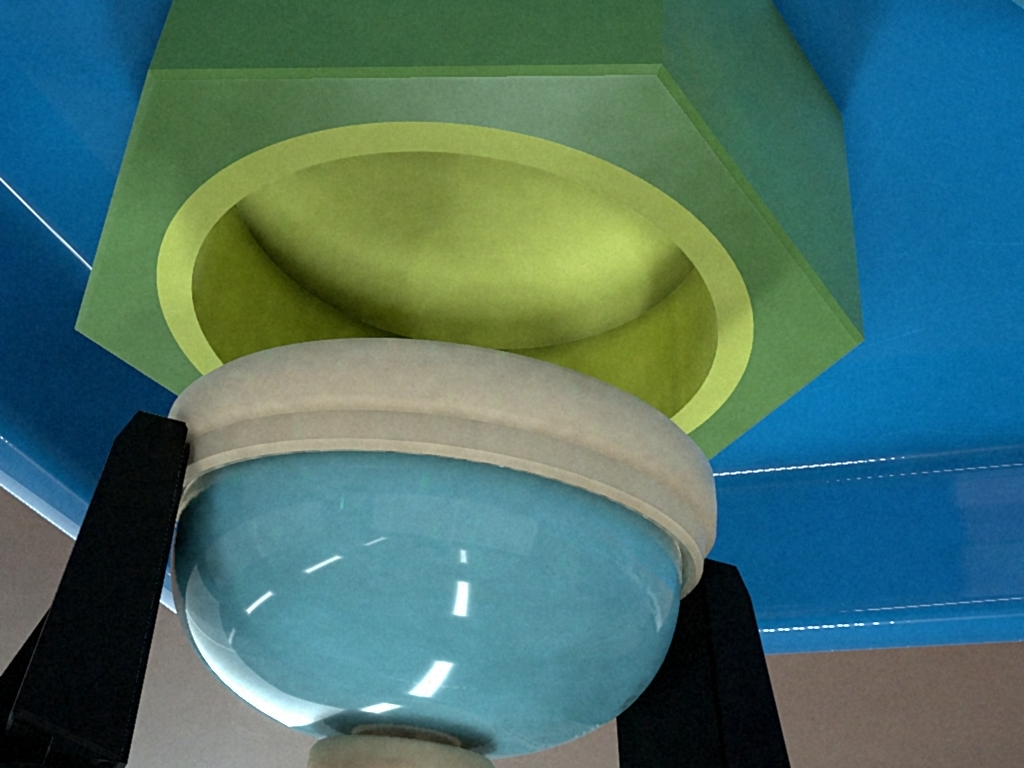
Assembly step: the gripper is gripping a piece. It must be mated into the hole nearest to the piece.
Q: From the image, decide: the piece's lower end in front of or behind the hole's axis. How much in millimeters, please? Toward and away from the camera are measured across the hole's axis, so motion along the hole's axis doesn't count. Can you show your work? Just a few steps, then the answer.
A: Leading end at [442, 467], hole at [454, 337]
Gap along the axis ≈ 22.8 mm
Pushed straight in, it lands at [461, 319]
Its miss has a component of 18.6 px toward the viewer
Scale that way ≈ 4.31 px/mm
Offset = 18.6 / 4.31 = 4.3 mm
So: 4.3 mm in front

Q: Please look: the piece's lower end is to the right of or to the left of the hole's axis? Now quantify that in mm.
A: 0.7 mm right

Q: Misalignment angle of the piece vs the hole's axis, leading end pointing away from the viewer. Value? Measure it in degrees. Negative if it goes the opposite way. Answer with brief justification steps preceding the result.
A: Leading end at [442, 467]
30 mm back along its center line: [410, 711]
If it were straight, that would be at [412, 703]
The difference has a component of 9.8 px away from the viewer
At about 2.91 px/mm, that's 9.8 / 2.91 = 3.4 mm
Its rear end leans asin(3.4 / 30) = 7° that way, so its leading end points toward the viewer
So: -7

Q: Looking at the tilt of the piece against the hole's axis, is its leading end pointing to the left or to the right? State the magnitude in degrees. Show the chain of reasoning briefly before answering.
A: Leading end at [442, 467]
30 mm back along its center line: [410, 711]
If it were straight, that would be at [412, 703]
The difference has a component of 1.3 px to the left
At about 8.98 px/mm, that's 1.3 / 8.98 = 0.1 mm
Its rear end leans asin(0.1 / 30) = 0° that way
So: 0°

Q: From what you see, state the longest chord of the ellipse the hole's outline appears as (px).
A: 528

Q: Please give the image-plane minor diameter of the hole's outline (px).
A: 311

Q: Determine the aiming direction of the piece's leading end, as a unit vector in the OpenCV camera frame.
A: [0.10, -0.89, 0.46]
